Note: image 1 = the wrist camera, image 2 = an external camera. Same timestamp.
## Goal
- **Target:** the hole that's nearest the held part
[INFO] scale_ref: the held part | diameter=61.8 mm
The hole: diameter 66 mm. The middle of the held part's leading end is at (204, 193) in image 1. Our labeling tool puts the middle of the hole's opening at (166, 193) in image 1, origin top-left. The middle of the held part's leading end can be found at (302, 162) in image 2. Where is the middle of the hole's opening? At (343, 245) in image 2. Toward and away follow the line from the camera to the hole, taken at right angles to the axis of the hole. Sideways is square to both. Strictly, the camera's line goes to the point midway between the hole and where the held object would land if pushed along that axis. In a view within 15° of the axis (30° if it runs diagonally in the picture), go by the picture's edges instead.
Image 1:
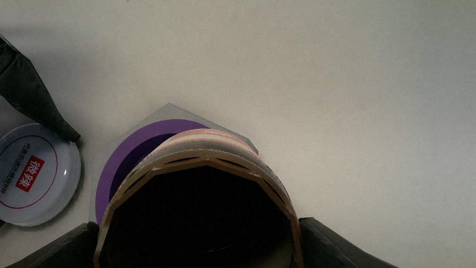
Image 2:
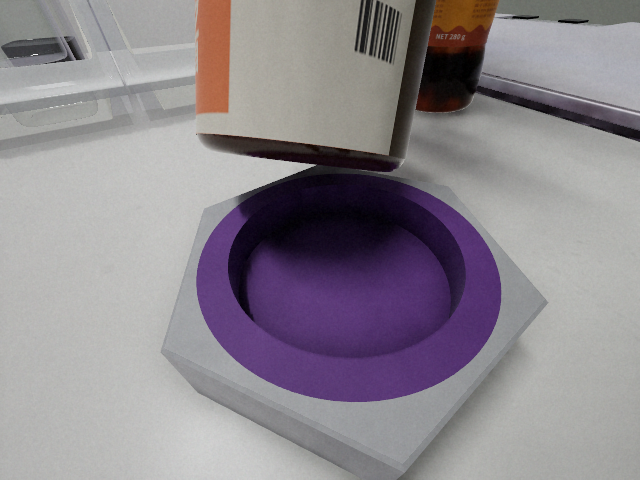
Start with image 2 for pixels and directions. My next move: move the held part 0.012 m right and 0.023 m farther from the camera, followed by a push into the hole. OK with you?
Not yet. That move goes the wrong way. Swing the held part's rear end 8° left and 27° closer to the camera, pivoting on its leading end. Shift the held part 0.012 m right and 0.023 m closer to the camera. Then guide it straight in.
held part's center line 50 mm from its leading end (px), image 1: (202, 220)
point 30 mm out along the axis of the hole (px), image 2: (348, 146)
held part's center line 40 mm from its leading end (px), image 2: (316, 13)
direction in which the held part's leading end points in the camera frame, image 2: [-0.11, 0.96, 0.27]
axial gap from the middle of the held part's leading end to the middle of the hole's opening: 0.015 m
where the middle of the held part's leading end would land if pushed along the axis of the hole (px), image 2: (305, 200)
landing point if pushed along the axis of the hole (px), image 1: (213, 198)
